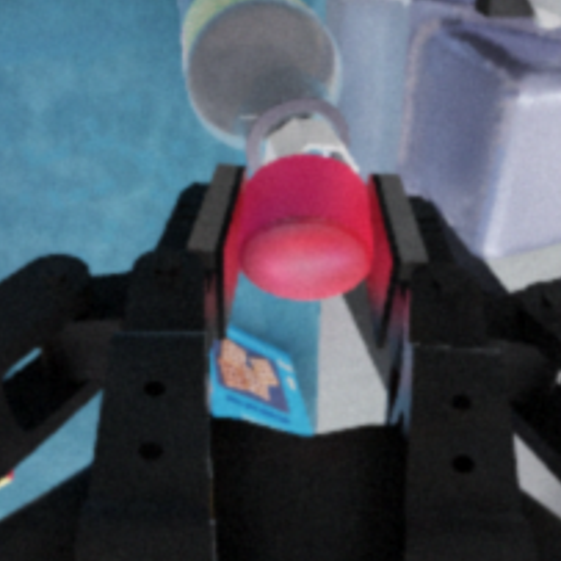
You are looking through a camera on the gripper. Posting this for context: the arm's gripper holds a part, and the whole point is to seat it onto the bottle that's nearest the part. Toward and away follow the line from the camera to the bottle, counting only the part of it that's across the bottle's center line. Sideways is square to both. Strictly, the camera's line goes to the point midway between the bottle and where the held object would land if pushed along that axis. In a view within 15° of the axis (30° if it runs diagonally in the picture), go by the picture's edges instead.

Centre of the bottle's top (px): (316, 181)
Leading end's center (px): (305, 202)
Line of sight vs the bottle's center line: 37°
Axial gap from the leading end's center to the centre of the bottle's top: 17.7 mm
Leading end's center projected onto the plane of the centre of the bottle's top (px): (289, 164)
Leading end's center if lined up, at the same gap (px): (335, 219)
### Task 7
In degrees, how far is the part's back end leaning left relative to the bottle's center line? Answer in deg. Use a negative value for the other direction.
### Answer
17
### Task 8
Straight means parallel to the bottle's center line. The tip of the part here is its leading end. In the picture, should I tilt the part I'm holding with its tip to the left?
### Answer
Yes
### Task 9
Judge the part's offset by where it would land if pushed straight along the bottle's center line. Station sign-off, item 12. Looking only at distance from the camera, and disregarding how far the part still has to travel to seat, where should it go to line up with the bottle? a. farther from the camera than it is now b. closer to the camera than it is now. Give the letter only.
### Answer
a
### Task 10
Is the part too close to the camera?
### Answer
Yes.
